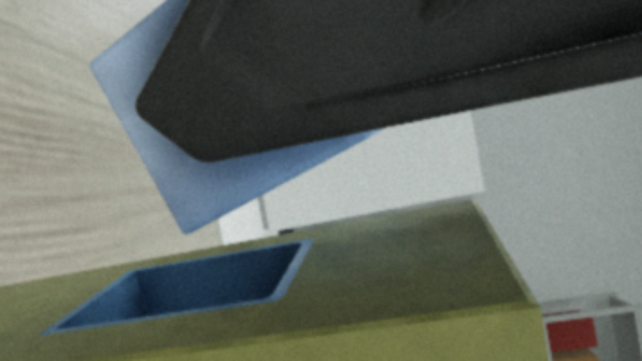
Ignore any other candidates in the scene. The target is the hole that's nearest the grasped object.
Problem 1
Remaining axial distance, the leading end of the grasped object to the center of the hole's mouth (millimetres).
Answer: 12.0 mm
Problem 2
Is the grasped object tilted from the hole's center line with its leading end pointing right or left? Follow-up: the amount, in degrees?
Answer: Right, 15°
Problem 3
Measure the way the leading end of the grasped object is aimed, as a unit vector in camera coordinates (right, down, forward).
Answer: [0.48, 0.88, 0.06]
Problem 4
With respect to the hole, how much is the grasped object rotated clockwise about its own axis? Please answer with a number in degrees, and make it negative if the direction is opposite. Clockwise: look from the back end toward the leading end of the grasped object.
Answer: 9
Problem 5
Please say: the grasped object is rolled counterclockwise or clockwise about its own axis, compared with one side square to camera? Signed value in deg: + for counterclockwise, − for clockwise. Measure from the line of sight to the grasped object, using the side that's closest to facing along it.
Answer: -20
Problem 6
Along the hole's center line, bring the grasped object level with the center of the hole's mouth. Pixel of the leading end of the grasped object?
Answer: (317, 248)
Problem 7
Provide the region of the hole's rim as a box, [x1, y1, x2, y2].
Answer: [49, 240, 305, 331]
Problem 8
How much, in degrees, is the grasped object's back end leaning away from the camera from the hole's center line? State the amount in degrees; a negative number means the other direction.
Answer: 6
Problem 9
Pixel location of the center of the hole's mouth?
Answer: (189, 282)
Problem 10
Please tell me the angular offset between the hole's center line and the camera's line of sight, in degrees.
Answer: 78°
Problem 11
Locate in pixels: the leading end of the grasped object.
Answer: (301, 172)
